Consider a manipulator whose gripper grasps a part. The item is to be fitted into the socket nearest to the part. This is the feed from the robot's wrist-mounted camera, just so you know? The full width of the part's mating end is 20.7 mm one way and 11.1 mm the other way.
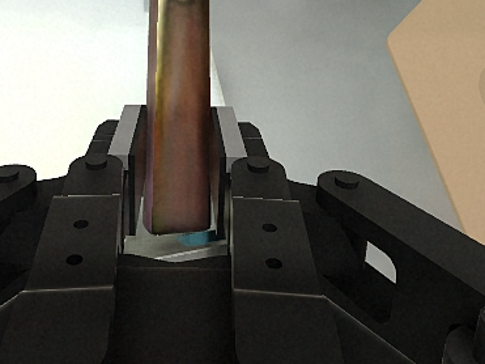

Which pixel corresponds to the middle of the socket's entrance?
(219, 234)

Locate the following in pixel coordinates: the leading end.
(176, 230)

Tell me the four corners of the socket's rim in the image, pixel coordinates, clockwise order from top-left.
(181, 236), (243, 224), (259, 232), (193, 245)

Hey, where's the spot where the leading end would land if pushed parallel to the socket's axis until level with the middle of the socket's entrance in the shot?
(177, 238)

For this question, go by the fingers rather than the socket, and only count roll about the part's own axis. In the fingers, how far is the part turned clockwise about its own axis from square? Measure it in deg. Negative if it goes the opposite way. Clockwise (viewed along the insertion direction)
-19.5

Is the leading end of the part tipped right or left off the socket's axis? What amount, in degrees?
left, 6.3°

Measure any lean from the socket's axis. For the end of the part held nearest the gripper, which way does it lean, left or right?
right

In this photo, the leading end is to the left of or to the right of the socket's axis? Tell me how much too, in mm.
left, 13 mm

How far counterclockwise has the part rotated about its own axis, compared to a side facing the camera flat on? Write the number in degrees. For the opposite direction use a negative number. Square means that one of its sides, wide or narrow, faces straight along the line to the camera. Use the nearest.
19.3

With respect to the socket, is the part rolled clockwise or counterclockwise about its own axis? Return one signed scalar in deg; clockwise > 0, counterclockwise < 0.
-2.0

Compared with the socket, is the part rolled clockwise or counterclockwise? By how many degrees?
counterclockwise, 2.0°
